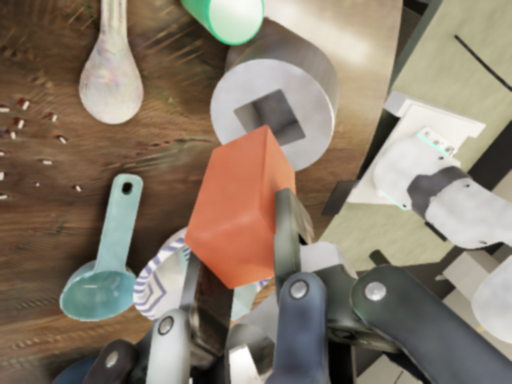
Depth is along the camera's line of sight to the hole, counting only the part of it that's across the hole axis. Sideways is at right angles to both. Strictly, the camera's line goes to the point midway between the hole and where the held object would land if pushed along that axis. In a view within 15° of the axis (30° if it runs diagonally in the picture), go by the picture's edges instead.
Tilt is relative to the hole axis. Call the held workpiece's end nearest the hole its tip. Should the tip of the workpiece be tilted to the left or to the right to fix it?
The tip should be tilted to the right.
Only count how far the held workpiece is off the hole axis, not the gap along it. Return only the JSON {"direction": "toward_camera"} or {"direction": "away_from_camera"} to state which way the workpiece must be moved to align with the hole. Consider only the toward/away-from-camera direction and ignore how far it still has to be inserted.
{"direction": "away_from_camera"}
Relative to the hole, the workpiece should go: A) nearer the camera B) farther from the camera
B
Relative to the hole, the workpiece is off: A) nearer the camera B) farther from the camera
A
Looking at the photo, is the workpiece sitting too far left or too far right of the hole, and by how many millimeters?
Too far right, 1.0 mm
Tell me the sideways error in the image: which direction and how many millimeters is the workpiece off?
Right, 1.0 mm
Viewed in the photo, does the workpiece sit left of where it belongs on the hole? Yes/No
No
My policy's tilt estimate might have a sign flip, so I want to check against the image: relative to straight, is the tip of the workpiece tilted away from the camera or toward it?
The tip is tilted away from the camera.
